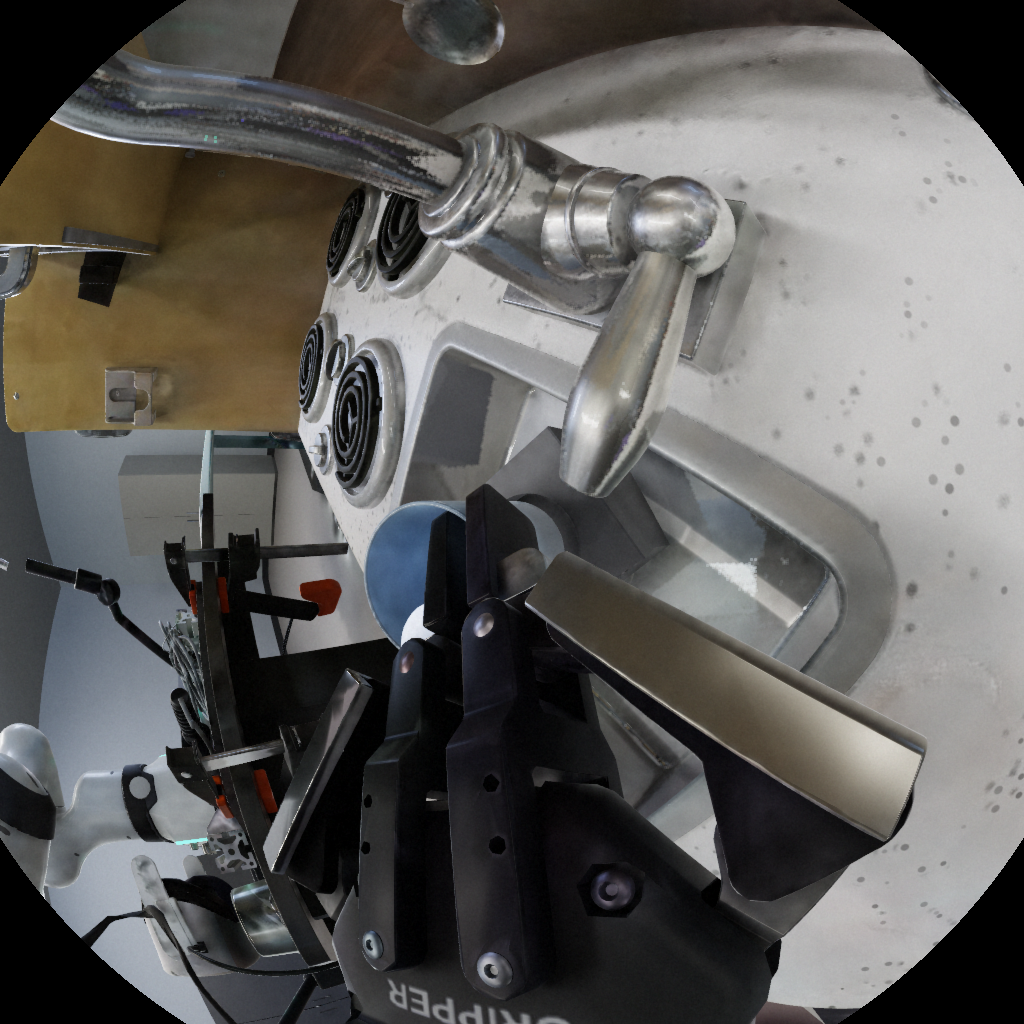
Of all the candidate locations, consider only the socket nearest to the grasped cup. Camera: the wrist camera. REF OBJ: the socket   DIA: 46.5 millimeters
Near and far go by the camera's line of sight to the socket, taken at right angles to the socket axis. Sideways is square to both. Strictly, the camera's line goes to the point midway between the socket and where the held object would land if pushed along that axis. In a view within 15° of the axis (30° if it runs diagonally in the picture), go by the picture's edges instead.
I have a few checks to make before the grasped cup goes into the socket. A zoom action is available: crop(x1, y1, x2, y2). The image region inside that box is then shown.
crop(430, 480, 630, 680)
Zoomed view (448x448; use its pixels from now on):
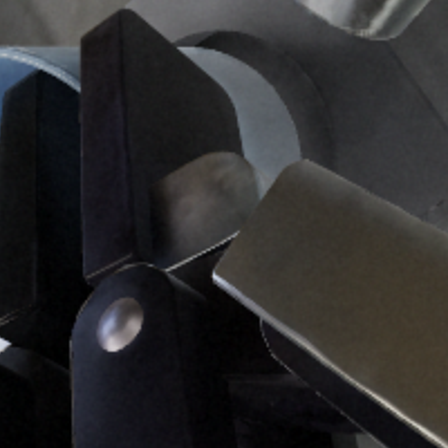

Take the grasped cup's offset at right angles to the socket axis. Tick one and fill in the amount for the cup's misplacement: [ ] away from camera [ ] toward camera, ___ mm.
Toward camera, 0.8 mm

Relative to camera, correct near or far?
Far

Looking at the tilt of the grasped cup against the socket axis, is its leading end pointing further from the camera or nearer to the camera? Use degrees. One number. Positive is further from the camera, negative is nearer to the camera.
5

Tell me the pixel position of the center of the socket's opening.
(222, 147)

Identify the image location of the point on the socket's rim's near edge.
(324, 103)

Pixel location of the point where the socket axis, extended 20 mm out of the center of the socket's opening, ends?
(175, 167)

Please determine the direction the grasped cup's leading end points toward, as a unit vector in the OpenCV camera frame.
[0.40, -0.08, 0.92]

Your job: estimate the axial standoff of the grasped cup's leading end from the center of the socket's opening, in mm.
13.9 mm

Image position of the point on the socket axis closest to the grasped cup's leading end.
(191, 160)

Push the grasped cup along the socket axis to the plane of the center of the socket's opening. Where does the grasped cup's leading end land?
(226, 145)
